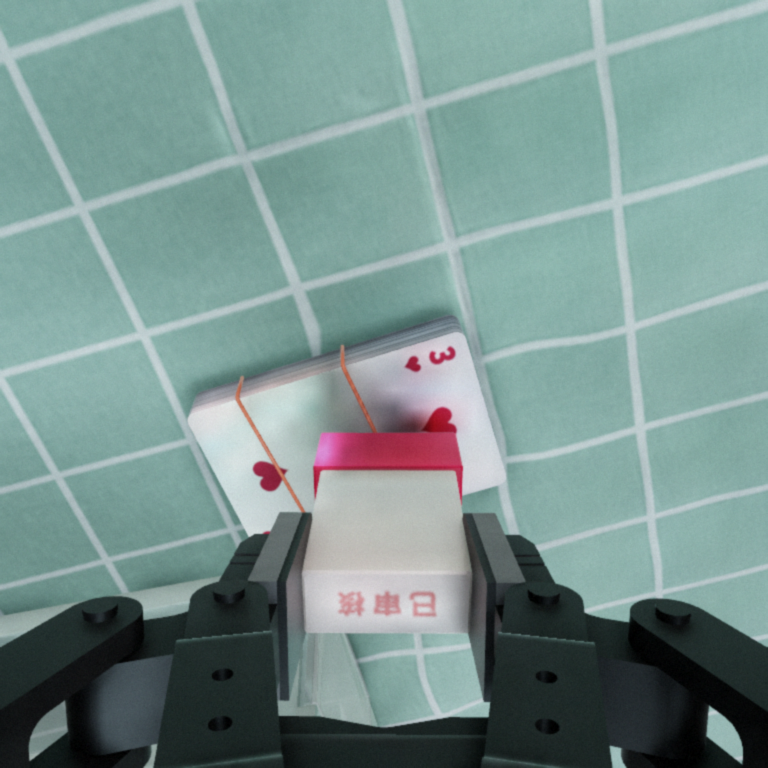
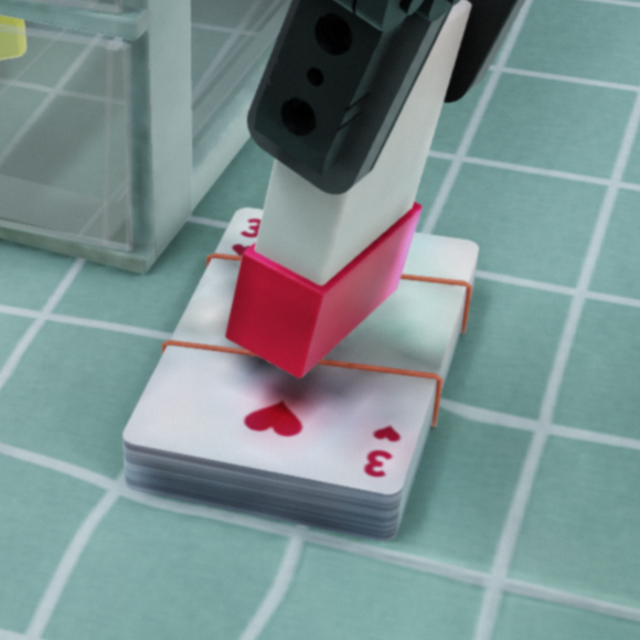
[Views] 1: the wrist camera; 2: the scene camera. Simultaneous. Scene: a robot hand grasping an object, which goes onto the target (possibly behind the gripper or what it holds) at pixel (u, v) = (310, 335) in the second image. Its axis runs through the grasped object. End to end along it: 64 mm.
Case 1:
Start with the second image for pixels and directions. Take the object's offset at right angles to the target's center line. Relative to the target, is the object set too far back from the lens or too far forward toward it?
Too far forward toward the lens, 11.5 mm.

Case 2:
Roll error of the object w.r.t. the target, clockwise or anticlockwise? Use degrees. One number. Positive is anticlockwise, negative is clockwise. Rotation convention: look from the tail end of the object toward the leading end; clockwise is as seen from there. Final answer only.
-18

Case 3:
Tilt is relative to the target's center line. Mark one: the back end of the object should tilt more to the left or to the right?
left

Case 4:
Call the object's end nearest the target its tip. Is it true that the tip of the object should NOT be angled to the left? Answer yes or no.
yes

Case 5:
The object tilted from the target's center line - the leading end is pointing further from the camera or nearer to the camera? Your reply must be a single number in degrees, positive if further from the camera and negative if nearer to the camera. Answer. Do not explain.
+1

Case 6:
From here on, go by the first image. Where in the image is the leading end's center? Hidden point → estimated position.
[388, 460]

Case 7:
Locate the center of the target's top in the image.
[352, 450]

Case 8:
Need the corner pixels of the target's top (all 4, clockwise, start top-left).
[181, 413], [462, 325], [509, 484], [258, 557]

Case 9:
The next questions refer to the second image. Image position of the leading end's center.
[312, 313]

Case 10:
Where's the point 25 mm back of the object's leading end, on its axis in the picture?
[339, 210]

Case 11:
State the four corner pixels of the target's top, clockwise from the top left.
[233, 204], [485, 241], [406, 498], [114, 440]

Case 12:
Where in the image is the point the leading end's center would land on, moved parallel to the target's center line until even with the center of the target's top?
[309, 370]

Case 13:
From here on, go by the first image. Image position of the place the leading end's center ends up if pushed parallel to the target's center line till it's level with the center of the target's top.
[385, 432]
